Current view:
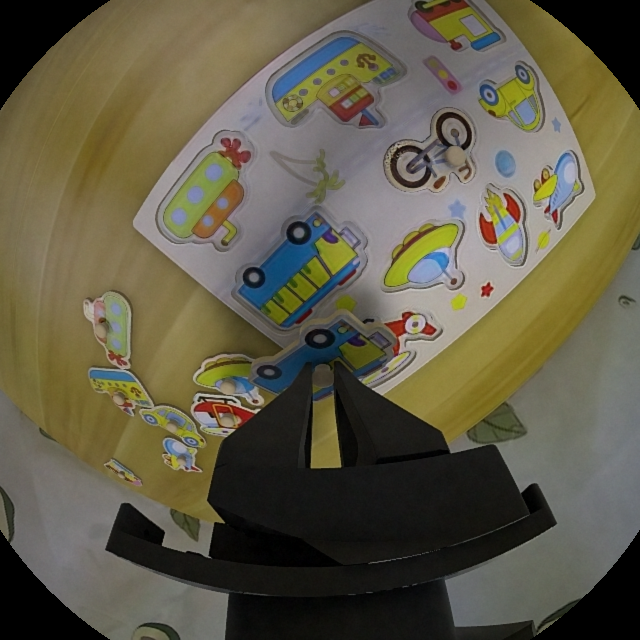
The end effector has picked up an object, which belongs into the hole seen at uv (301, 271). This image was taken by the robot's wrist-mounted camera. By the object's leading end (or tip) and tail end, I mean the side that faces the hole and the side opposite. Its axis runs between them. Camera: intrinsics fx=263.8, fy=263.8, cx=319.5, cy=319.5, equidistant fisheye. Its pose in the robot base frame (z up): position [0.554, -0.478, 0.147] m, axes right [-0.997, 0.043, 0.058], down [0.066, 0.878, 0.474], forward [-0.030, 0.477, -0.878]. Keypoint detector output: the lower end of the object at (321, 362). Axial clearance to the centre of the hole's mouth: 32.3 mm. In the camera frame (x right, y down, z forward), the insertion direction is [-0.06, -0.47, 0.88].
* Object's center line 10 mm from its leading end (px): (322, 377)
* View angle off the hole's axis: 18 degrees
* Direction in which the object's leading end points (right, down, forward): [-0.04, -0.69, 0.73]
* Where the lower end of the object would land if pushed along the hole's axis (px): (318, 330)
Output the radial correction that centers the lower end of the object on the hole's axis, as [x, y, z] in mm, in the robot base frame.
[7.7, -39.0, 0.0]
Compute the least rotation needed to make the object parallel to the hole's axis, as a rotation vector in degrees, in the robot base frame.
[15, -2, 0]
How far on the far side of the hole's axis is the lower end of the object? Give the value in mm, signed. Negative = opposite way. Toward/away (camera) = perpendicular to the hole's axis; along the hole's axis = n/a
39
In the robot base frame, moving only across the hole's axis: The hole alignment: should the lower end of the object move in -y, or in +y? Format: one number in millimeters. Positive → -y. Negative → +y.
39
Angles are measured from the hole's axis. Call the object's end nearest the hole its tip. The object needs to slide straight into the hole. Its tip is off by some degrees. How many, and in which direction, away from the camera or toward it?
15 degrees, toward the camera.
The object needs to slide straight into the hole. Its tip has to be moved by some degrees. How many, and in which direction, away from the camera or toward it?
15 degrees, away from the camera.
